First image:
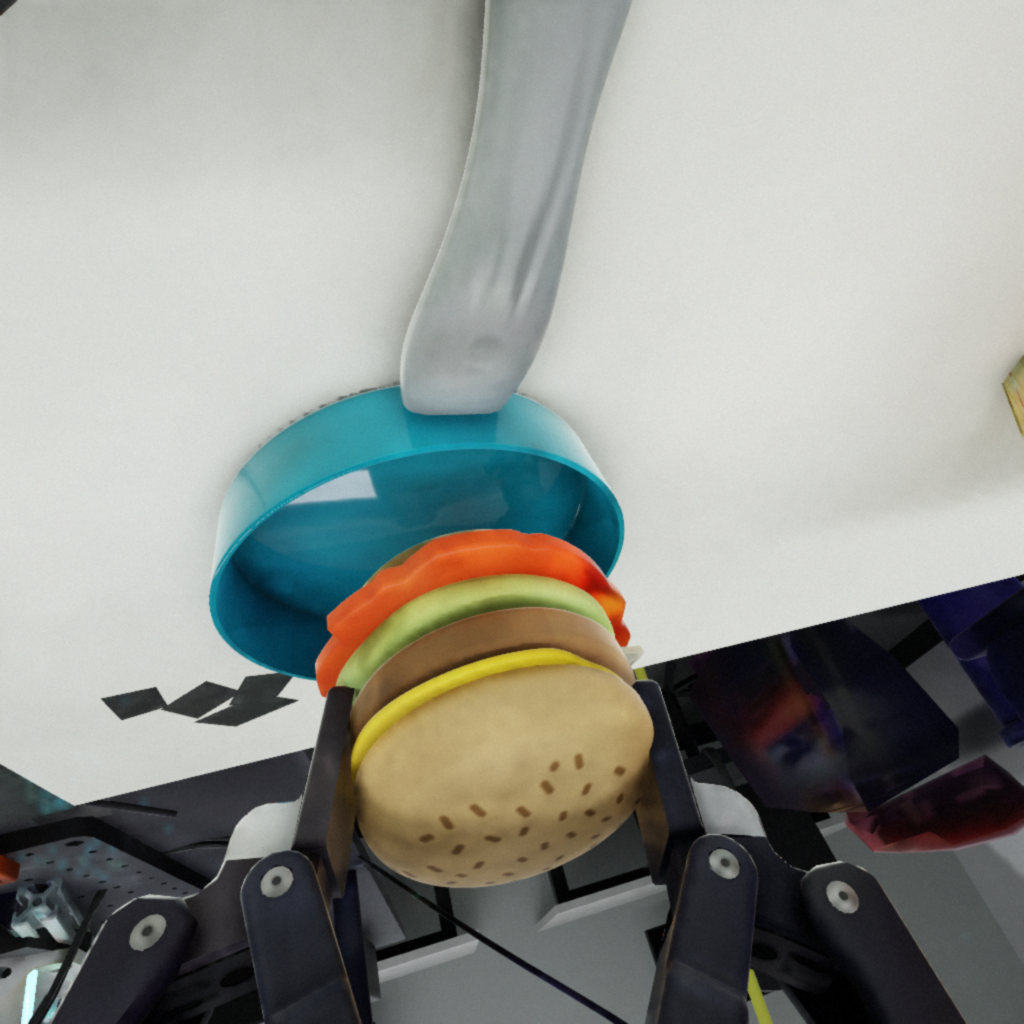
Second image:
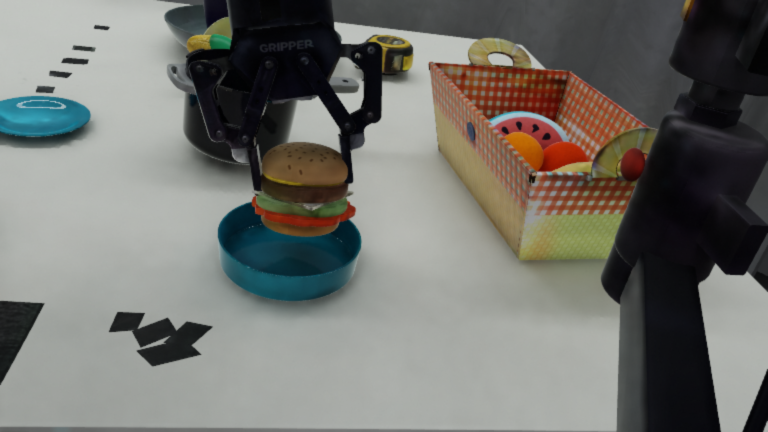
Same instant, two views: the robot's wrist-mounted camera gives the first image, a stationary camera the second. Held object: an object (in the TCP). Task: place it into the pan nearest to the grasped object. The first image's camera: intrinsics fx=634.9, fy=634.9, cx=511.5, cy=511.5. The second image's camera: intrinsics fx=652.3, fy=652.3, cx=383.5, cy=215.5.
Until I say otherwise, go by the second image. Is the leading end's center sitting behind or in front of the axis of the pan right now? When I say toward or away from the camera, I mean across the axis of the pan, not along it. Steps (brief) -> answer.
The second image: leading end at x=299, y=224, pan at x=291, y=234
The first image: leading end at x=461, y=607, pan at x=432, y=588
Let g be the gap along the axis, d the offset away from the second image's camera, and s the offset to the right in the second image
s ≈ 6.0 mm
In the second image it looks 8.6 mm out along the axis: 0.84 g + 0.55 d = 8.6
In the first image it looks 6.8 mm out along the axis: 0.86 g - 0.5 d + 0.07 s = 6.8
Solving: g = 8.7 mm, d = 2.3 mm
Answer: Behind
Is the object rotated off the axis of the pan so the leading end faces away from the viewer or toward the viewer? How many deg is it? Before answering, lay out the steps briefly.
Leading end at x=299, y=224
50 mm back along its center line: x=304, y=163
If it were straight, that would be at x=305, y=168
The difference has a component of 6.3 px away from the viewer
At about 0.6 px/mm, that's 6.3 / 0.6 = 10.5 mm
Its rear end leans asin(10.5 / 50) = 12° that way, so its leading end points toward the viewer
Answer: 12° toward
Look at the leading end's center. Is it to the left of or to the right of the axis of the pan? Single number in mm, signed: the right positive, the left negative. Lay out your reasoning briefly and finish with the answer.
Leading end at x=299, y=224, pan at x=291, y=234
Gap along the axis ≈ 8.8 mm
Pushed straight in, it lands at x=298, y=233
Its miss has a component of 7.5 px to the right
Scale that way ≈ 1.26 px/mm
Offset = 7.5 / 1.26 = 6.0 mm
Answer: 6.0
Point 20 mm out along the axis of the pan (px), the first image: x=447, y=652
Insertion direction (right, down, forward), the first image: [-0.26, -0.77, 0.58]
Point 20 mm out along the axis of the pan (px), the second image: x=293, y=213
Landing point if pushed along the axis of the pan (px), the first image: x=454, y=581
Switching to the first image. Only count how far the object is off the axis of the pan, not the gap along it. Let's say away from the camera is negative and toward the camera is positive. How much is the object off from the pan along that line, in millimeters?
+1.4 mm
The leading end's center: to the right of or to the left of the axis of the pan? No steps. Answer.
Right
